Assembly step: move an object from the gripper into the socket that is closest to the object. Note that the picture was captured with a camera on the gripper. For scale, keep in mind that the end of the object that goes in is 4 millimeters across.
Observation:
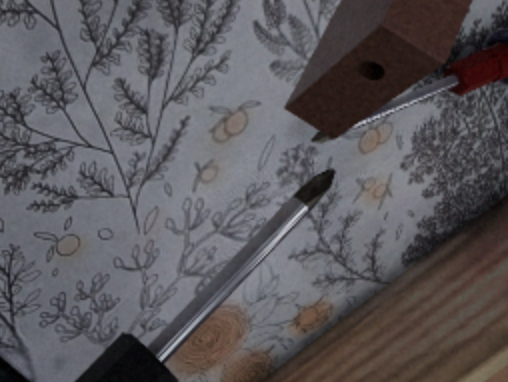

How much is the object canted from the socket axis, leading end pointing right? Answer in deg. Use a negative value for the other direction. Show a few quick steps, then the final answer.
Leading end at (333,170)
30 mm back along its center line: (216,291)
If it were straight, that would be at (264,314)
The difference has a component of 54.2 px left
At about 6.2 px/mm, that's 54.2 / 6.2 = 8.7 mm
Its rear end leans asin(8.7 / 30) = 17° that way, so its leading end points right
Final answer: 17

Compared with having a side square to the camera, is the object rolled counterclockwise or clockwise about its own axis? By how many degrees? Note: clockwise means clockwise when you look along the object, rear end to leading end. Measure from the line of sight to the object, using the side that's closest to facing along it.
Unclear from this view: probably between 19° clockwise and 14° counterclockwise. I'd look again from closer, or from another side.

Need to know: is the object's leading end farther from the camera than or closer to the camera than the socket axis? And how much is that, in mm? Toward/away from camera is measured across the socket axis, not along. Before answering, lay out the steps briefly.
Leading end at (333,170), socket at (370,70)
Gap along the axis ≈ 21.6 mm
Pushed straight in, it lands at (375,80)
Its miss has a component of 7.7 px farther from the camera
Scale that way ≈ 3.53 px/mm
Offset = 7.7 / 3.53 = 2.2 mm
Final answer: 2.2 mm farther

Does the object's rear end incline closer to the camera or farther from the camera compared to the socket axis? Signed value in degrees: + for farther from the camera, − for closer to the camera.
10

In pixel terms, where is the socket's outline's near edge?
(374,62)

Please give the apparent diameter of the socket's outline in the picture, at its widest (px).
28

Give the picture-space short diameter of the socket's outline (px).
18

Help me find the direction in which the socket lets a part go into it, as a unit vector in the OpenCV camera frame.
[0.50, -0.79, 0.36]

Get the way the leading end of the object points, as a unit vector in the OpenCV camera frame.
[0.71, -0.70, 0.11]

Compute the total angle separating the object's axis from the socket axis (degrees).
19
